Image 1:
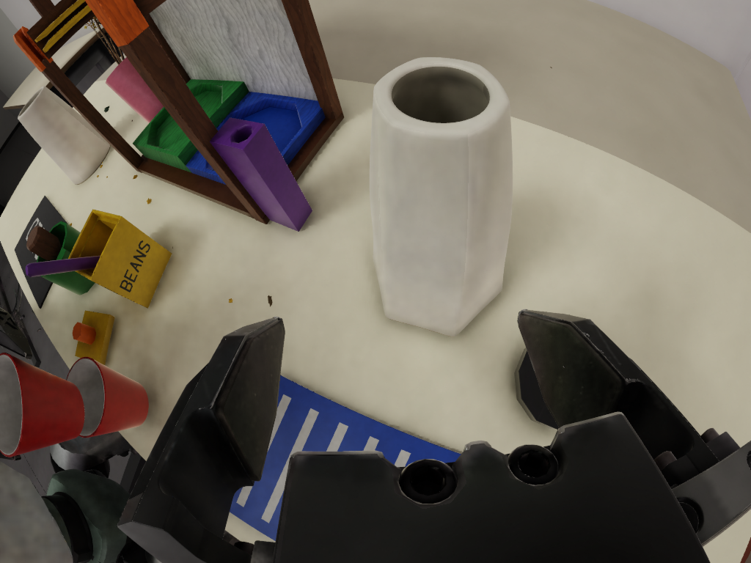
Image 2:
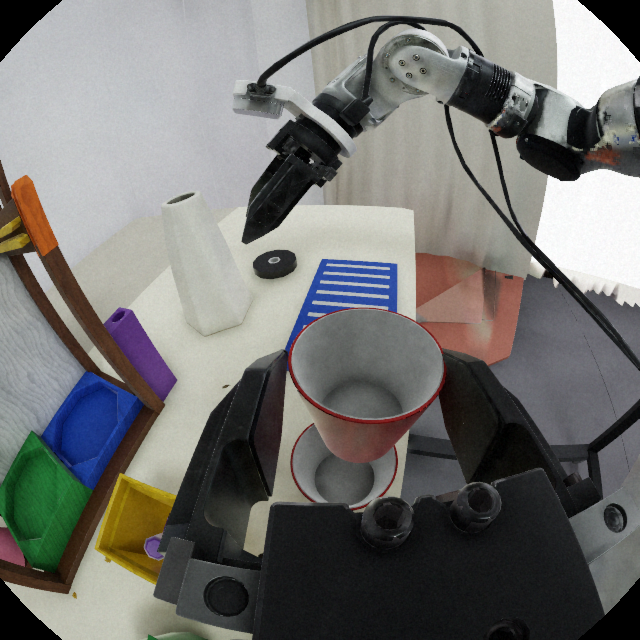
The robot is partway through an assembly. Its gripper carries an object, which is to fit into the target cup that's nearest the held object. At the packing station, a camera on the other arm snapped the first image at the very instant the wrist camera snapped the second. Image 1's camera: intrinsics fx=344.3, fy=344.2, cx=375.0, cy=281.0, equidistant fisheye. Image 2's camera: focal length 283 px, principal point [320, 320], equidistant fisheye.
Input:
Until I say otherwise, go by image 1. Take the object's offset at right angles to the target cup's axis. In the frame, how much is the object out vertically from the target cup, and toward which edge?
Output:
9.8 mm, toward the bottom edge
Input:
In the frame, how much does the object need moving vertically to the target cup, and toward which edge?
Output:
9.8 mm, toward the top edge
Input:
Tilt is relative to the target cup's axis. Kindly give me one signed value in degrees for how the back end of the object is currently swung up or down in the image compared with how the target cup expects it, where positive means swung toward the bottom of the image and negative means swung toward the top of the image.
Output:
+3°
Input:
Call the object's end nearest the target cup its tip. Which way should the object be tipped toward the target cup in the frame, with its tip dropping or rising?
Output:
dropping
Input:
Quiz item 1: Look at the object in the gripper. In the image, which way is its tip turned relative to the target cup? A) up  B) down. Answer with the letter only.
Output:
A
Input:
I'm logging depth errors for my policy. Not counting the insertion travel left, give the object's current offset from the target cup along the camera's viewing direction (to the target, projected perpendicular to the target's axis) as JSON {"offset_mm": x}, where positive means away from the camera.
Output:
{"offset_mm": -6.9}
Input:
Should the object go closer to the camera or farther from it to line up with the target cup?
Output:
Farther
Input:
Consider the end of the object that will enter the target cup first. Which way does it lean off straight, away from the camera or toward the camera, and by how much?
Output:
Away from the camera, 4°
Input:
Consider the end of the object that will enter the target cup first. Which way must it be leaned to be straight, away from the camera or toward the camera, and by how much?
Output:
Toward the camera, 4°
